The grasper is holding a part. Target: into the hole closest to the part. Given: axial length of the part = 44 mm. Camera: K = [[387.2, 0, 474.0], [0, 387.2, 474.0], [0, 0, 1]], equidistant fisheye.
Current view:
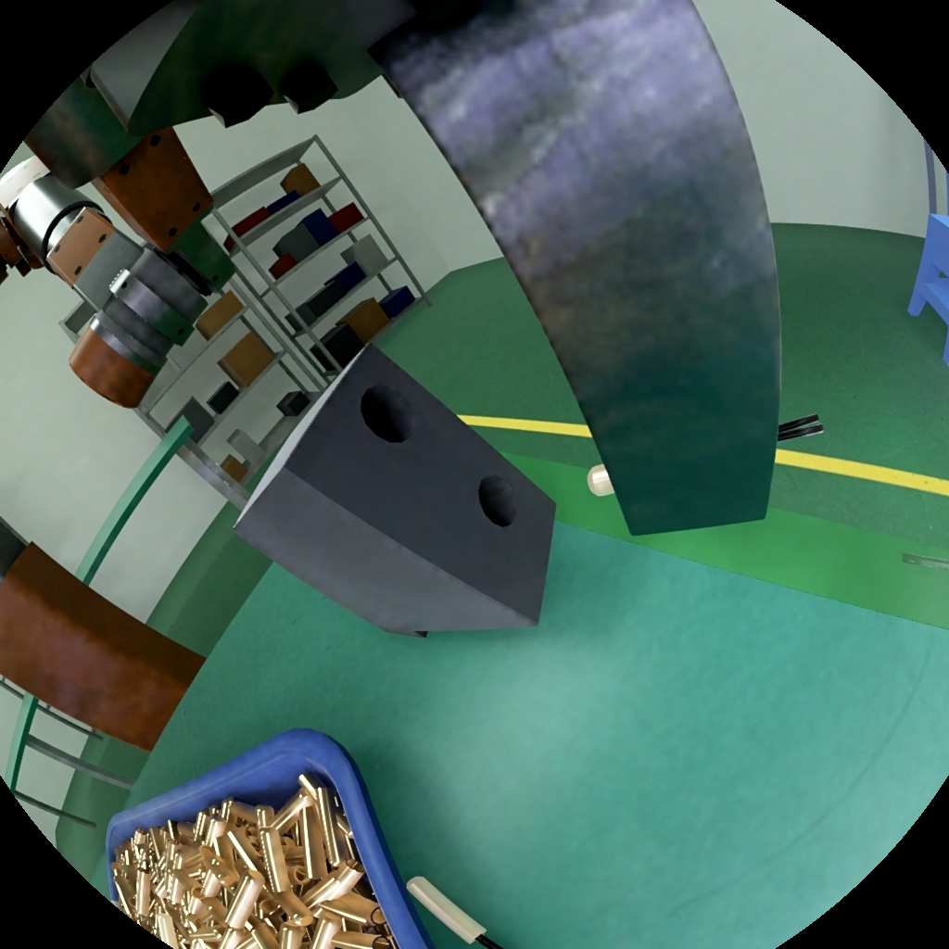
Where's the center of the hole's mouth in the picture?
[498, 500]
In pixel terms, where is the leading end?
[591, 483]
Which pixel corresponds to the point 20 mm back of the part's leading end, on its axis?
[694, 455]
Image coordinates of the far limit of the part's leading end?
[596, 480]
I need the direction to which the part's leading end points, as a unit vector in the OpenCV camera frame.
[-0.76, 0.24, 0.60]
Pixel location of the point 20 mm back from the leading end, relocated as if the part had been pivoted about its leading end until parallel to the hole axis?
[689, 446]
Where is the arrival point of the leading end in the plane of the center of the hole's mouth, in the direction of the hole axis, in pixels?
[512, 510]
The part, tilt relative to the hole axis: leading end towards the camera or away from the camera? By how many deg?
5° towards
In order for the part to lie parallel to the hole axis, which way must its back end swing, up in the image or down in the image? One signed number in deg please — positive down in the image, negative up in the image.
-5
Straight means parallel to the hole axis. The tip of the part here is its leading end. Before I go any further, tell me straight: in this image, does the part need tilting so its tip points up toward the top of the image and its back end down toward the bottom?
No
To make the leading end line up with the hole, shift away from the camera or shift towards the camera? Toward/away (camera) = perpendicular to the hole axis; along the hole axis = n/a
Towards
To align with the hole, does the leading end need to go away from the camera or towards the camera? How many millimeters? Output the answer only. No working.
3 mm towards
